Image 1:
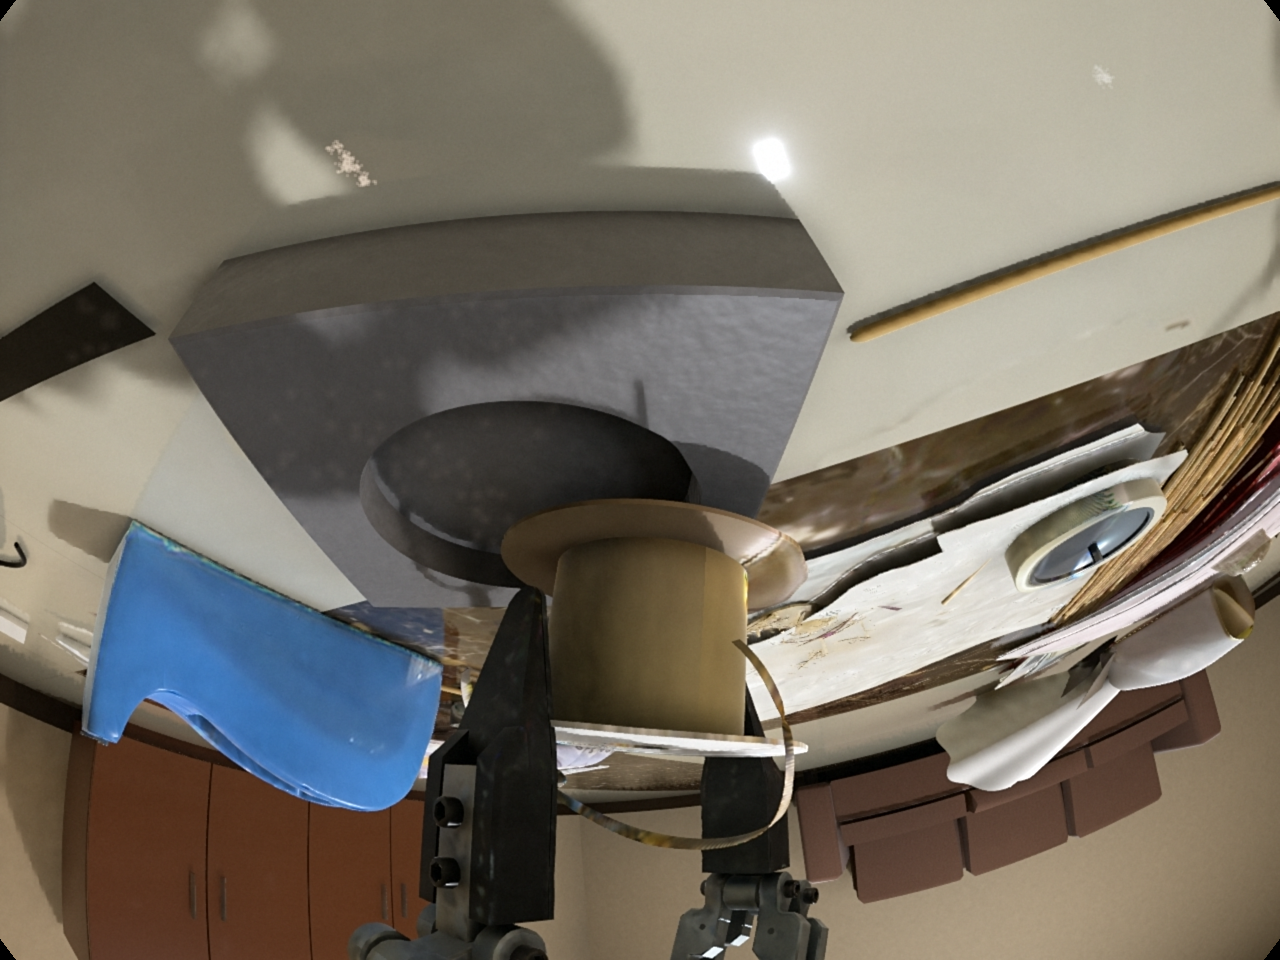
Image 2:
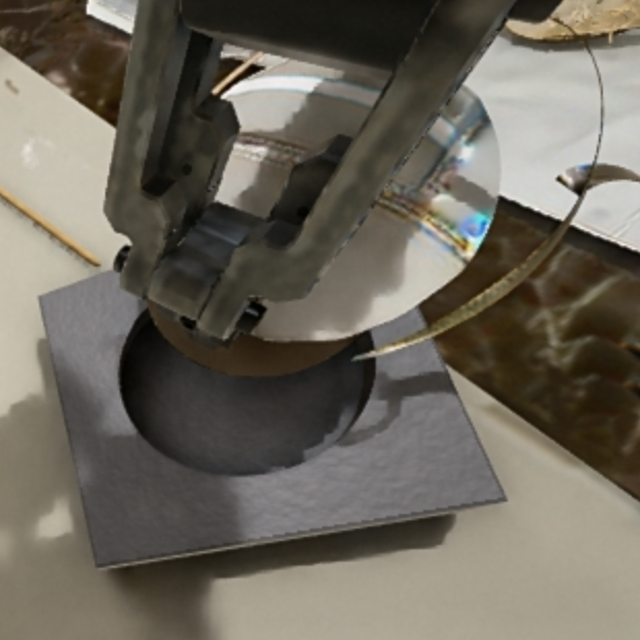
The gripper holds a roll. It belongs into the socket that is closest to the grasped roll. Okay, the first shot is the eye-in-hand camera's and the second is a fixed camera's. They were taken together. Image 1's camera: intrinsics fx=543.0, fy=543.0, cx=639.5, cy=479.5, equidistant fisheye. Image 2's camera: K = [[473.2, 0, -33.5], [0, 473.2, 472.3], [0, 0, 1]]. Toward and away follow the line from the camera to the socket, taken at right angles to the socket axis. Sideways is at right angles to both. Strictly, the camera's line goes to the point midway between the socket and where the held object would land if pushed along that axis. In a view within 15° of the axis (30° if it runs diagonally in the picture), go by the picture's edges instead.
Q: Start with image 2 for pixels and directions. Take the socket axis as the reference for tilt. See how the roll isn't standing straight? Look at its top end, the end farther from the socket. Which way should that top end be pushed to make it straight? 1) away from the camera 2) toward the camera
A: 1
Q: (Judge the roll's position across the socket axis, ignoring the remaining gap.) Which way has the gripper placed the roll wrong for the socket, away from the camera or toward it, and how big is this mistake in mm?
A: Away from the camera, 32.4 mm.
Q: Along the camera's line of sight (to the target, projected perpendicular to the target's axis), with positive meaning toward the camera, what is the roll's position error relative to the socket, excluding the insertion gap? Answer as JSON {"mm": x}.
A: {"mm": -32.4}
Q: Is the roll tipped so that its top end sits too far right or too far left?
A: right
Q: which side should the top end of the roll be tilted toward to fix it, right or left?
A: left
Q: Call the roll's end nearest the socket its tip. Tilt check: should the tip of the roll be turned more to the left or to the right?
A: right
